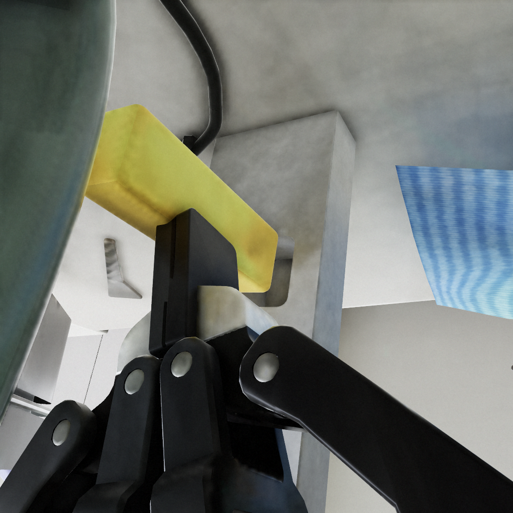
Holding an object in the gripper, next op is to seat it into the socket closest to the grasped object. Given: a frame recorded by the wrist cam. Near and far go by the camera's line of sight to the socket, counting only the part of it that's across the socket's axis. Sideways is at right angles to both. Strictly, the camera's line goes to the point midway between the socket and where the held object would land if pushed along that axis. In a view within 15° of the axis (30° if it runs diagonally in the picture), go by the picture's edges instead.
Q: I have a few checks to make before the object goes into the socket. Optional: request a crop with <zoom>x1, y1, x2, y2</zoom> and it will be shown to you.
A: <zoom>70, 70, 350, 350</zoom>
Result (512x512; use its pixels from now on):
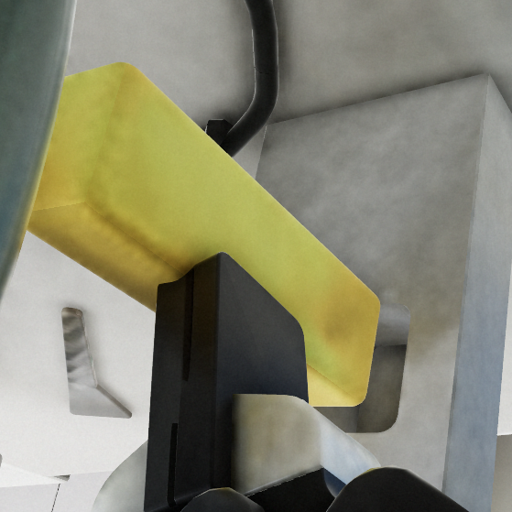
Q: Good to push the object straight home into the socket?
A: Yes. It's lined up and straight, so push it straight in.
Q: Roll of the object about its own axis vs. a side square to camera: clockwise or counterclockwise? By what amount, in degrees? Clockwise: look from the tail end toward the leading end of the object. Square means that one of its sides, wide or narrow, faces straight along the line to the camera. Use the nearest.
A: 35° counterclockwise
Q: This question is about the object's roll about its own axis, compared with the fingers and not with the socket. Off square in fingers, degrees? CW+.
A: +19°
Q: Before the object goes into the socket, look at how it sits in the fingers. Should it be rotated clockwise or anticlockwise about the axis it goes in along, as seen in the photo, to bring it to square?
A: It should be rotated anticlockwise.
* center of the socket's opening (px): x=358, y=367
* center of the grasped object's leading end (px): x=342, y=354
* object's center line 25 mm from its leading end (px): x=271, y=298
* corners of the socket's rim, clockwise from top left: x=326, y=310, x=412, y=301, x=395, y=432, x=304, y=434
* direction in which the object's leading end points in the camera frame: [0.49, 0.39, 0.78]
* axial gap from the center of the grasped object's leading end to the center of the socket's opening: 0.63 cm
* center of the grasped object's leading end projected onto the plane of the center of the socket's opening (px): x=358, y=367
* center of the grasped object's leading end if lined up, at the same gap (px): x=343, y=355
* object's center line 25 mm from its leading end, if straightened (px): x=271, y=296
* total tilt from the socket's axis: 1°
